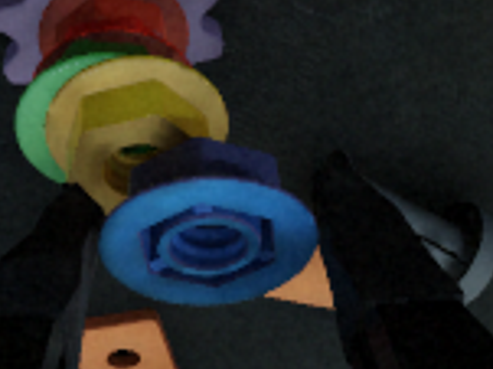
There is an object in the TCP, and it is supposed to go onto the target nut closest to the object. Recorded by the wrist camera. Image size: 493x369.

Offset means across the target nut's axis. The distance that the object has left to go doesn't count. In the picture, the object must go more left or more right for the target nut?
More left

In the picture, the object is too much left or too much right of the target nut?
Too much right

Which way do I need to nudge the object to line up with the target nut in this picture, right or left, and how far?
Left, 11.1 mm

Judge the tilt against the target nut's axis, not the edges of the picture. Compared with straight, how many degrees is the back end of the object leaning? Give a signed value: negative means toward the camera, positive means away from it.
+6.1°

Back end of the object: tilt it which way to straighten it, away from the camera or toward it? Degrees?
Toward the camera, 6.1°

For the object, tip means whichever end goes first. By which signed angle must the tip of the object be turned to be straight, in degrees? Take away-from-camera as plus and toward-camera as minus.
+6.1°

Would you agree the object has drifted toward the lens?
Yes

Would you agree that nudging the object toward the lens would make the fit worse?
Yes

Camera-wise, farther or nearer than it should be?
Nearer

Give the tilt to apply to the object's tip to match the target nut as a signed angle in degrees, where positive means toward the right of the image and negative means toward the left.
-4.2°
